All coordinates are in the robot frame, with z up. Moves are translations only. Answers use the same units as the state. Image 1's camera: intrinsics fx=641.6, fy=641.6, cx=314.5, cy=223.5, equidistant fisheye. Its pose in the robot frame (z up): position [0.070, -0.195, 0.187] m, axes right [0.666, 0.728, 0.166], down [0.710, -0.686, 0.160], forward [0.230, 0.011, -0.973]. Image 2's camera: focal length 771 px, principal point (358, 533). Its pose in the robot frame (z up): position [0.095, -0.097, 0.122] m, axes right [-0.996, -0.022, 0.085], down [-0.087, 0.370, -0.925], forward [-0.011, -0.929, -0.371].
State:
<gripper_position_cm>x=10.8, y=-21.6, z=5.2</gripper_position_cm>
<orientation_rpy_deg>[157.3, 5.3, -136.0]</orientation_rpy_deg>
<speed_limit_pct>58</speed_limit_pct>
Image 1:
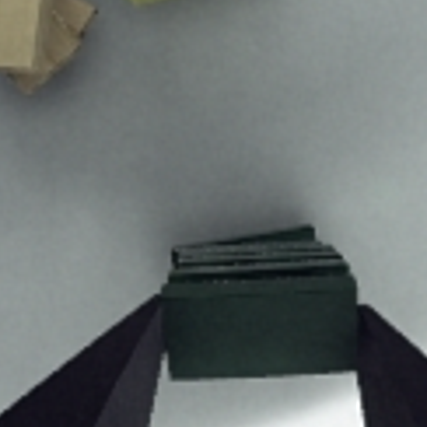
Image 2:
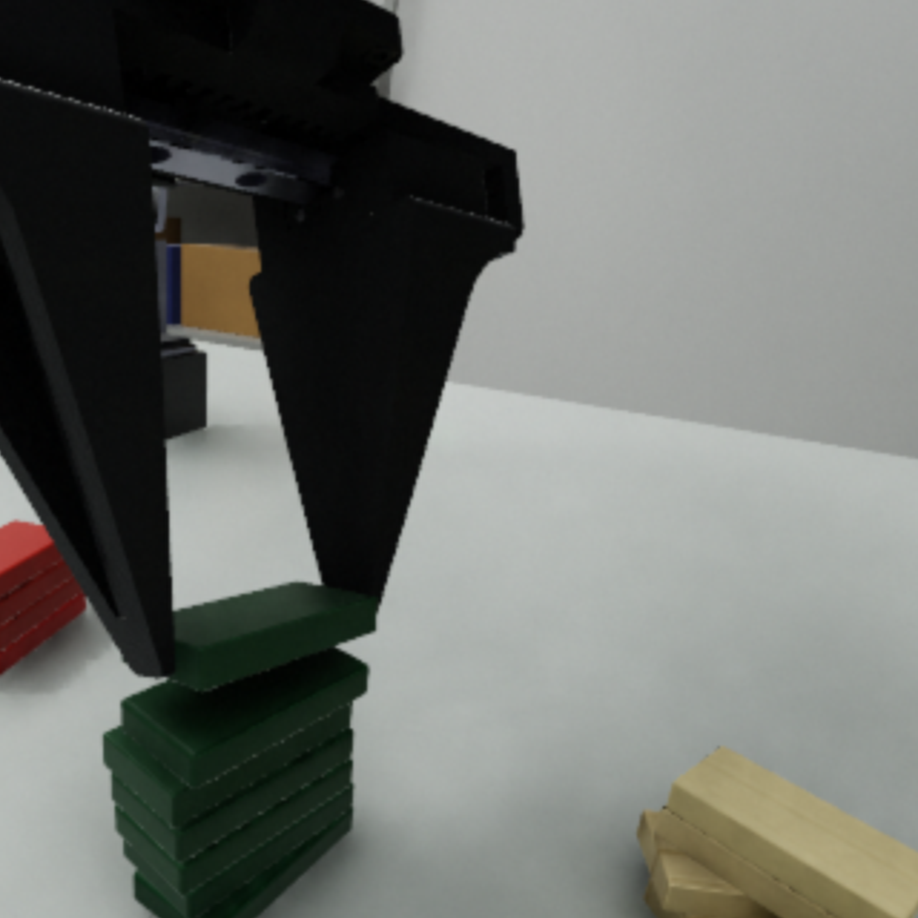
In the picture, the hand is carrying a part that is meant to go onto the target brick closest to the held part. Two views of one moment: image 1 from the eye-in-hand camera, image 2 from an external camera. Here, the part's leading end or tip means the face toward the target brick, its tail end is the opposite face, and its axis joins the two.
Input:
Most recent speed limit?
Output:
58%
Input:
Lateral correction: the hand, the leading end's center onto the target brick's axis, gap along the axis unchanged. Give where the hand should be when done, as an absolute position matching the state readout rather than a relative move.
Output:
x=10.9, y=-21.6, z=5.2
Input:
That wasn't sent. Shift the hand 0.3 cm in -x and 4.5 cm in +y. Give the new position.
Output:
x=10.5, y=-17.1, z=5.2
